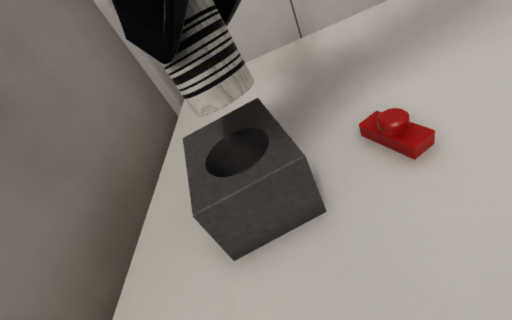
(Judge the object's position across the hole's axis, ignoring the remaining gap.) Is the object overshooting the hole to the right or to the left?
right
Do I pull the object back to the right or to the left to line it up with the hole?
left
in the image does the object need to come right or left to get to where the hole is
left
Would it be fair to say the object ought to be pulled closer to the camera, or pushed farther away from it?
pulled
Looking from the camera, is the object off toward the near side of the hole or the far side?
Far side
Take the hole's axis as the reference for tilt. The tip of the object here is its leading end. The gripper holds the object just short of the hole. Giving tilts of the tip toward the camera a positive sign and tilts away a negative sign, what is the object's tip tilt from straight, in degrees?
+11°
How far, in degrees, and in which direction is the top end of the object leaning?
2° to the left
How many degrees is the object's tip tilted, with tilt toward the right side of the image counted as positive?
2°
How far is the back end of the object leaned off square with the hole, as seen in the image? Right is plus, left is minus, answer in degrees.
-2°
